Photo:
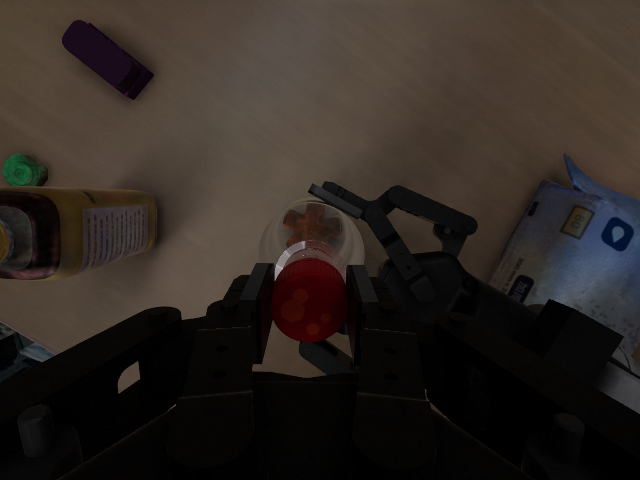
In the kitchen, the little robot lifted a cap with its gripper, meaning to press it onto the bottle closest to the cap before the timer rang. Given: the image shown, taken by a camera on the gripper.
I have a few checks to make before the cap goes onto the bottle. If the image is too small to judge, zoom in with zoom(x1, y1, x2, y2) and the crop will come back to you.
zoom(250, 250, 360, 360)
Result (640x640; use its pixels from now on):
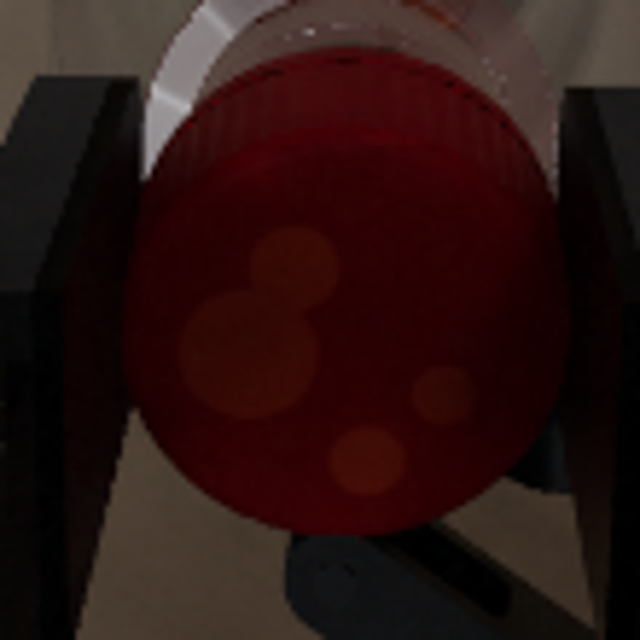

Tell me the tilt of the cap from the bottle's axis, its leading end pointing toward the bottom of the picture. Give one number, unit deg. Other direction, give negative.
-9.5

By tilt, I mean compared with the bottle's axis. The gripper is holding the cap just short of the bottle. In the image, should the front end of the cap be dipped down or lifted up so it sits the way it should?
down

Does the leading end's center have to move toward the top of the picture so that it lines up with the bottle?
yes

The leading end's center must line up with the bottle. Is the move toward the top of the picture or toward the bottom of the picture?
up
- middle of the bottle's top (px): (348, 192)
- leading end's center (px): (347, 245)
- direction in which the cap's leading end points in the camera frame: [-0.02, -0.28, 0.96]

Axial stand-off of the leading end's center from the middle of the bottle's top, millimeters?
Unclear when looking along the axis: about 0 to 15 mm. A side view would settle it.
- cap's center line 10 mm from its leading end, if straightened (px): (348, 282)
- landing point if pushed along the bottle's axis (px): (346, 223)
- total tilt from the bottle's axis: 9.5°
